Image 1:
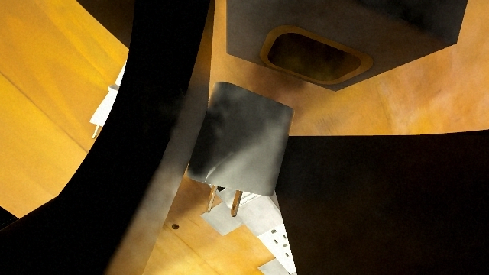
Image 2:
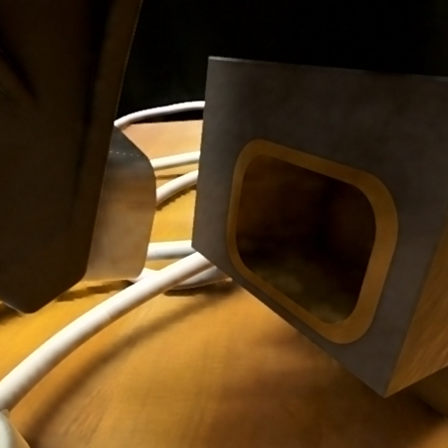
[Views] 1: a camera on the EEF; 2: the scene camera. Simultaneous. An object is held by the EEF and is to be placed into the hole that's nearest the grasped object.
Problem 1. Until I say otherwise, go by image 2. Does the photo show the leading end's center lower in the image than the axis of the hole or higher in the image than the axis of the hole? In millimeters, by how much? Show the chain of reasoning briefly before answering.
Leading end at [117, 193], hole at [291, 234]
Gap along the axis ≈ 32.6 mm
Pushed straight in, it lands at [236, 193]
Its miss has a component of 42.8 px toward the top of the picture
Scale that way ≈ 3.92 px/mm
Offset = 42.8 / 3.92 = 10.9 mm
Answer: higher, 10.9 mm
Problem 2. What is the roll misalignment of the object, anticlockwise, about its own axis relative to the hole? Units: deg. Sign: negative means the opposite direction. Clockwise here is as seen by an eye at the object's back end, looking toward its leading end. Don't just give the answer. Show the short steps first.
Across its leading end, its midline runs from [110, 245] to [125, 134]
Matched to the hole, that would run from [112, 248] to [122, 132]
So it's rolled about 8° clockwise
Answer: -8
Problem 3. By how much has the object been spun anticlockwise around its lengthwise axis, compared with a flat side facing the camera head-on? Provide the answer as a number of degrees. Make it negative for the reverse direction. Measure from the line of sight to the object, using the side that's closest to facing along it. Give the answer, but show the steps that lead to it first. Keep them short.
Across its leading end, its midline runs from [110, 245] to [125, 134]
Square to the camera, that would run from [117, 252] to [117, 131]
So it's rolled about 22° clockwise
Answer: -22
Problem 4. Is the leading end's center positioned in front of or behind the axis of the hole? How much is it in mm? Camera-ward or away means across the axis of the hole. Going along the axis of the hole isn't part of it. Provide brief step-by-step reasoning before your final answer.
Image 2: leading end at [117, 193], hole at [291, 234]
Image 1: leading end at [252, 102], hole at [309, 61]
Let g be the gap along the axis, d the offset away from image 2's camera, and s the offset downward in image 2
s ≈ -10.9 mm
In image 2 it looks 38.9 mm out along the axis: 0.75 g + 0.66 d + 0.05 s = 38.9
In image 1 it looks -22.0 mm across the axis (right is positive): -1.0 d - 0.06 s = -22.0
Solving: g = 32.7 mm, d = 22.7 mm
Answer: behind, 22.7 mm
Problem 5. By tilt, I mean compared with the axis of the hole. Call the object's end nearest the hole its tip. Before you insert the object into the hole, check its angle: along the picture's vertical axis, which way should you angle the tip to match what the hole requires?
Up
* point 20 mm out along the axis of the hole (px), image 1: [300, 95]
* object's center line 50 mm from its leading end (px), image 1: [224, 198]
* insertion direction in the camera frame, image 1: [0.27, -0.96, 0.02]
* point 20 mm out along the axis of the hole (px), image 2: [219, 240]
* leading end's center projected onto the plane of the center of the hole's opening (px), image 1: [269, 43]
